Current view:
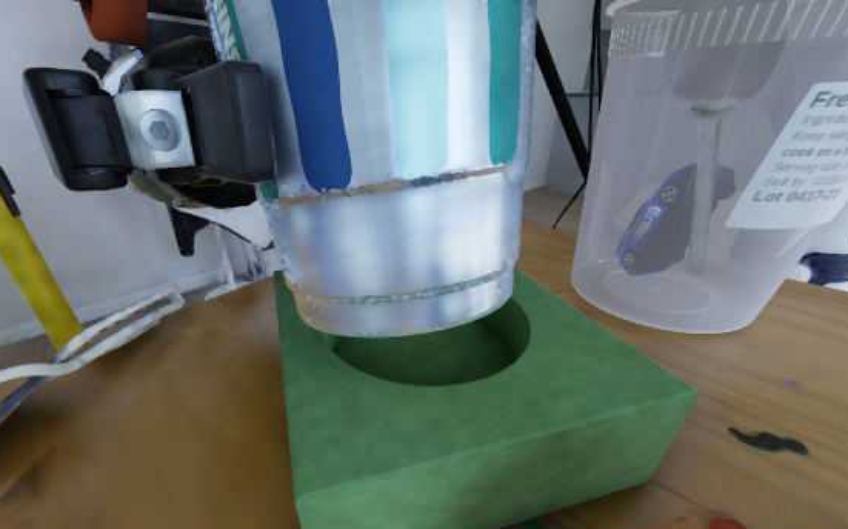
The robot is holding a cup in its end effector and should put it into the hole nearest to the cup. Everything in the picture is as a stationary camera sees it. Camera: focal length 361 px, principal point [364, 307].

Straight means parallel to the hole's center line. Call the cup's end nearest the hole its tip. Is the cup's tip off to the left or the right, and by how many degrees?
The right, 7°
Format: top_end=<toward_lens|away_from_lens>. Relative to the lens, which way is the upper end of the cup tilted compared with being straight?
top_end=away_from_lens
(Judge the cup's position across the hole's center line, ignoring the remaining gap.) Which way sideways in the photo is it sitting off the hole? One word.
left
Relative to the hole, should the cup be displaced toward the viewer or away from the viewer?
Away from the viewer
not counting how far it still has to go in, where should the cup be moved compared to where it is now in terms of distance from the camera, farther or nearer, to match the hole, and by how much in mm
farther, 14.7 mm
